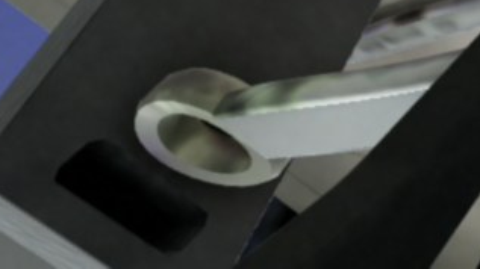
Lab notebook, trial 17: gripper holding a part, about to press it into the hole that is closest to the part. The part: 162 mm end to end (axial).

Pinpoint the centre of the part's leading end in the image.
[162, 138]
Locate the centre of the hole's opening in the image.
[136, 196]
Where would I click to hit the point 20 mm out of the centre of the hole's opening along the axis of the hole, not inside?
[193, 188]
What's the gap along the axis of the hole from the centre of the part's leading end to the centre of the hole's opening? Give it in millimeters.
7.3 mm
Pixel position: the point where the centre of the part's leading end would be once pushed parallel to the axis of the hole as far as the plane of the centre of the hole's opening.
[142, 142]
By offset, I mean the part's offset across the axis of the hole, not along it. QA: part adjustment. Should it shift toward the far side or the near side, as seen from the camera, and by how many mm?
Near side, 2.1 mm
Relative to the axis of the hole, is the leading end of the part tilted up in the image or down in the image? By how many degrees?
Down, 1°
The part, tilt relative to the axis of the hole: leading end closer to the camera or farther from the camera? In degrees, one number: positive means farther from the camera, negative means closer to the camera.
-18
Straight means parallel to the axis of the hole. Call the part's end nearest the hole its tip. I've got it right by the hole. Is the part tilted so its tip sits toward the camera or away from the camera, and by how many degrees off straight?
Tip toward the camera, 18°
